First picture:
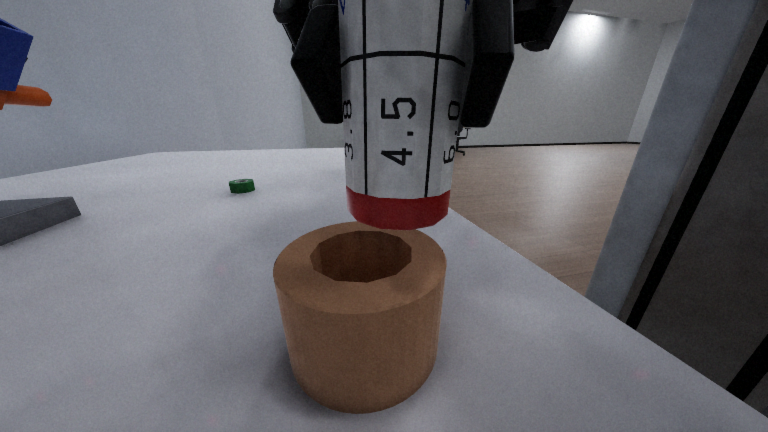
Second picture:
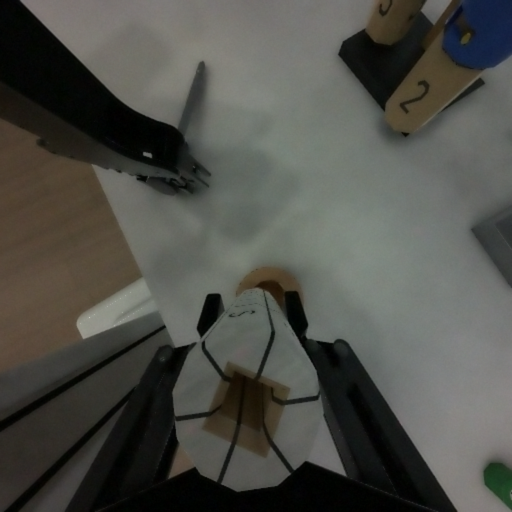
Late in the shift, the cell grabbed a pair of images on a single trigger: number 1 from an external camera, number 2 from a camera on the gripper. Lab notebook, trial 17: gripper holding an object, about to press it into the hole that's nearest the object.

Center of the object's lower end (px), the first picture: [396, 211]
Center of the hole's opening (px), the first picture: [362, 251]
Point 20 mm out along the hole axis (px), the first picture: [359, 194]
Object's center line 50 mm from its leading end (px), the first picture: [404, 16]
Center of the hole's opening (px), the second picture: [269, 301]
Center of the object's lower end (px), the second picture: [255, 308]
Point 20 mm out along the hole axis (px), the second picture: [272, 306]
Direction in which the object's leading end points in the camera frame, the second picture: [0.02, 0.09, 1.00]
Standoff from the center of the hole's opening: 14.5 mm
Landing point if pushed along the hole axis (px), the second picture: [255, 304]
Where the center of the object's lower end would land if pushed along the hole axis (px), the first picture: [396, 252]
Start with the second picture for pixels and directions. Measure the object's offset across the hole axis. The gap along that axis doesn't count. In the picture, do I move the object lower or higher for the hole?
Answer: Move it higher in the picture.
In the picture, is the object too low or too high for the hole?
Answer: It's too low in the picture.
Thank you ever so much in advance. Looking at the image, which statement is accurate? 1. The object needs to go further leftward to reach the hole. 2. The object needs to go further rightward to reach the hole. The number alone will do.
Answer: 2
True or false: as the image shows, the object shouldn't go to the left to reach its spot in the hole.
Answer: True
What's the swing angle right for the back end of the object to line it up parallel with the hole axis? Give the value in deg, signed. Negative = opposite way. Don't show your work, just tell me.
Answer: 1
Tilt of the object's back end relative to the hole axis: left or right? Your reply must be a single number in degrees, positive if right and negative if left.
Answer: -1
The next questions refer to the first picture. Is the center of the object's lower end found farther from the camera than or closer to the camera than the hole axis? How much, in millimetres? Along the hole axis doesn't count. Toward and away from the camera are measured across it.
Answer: Closer, 0.7 mm
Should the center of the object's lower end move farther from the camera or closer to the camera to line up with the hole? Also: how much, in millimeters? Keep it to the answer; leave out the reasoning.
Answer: Farther, 0.7 mm
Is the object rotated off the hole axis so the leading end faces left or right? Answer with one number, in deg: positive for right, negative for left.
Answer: -1
